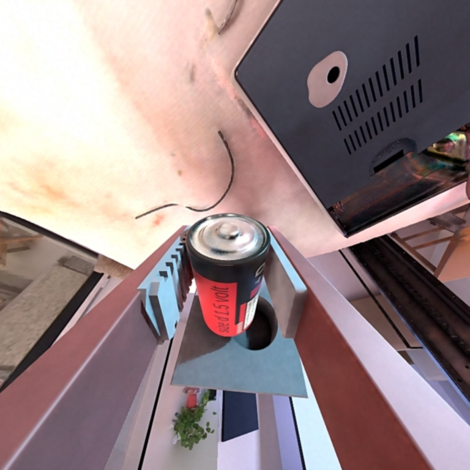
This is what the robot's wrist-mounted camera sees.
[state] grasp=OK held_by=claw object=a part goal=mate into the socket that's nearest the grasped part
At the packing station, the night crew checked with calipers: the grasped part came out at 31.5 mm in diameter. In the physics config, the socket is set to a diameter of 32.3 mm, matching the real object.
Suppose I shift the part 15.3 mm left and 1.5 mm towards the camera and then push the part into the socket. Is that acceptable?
Not yet. That move goes the wrong way. Swing the part's back end 6° towards the camera, pivoting on its leading end. Shift the part 15.3 mm right and 1.5 mm towards the camera. Then push it straight in.
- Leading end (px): [229, 307]
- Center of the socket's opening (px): [252, 318]
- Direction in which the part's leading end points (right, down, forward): [-0.02, 0.80, 0.60]
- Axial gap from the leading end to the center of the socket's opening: 9.5 mm
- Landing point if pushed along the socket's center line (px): [229, 312]
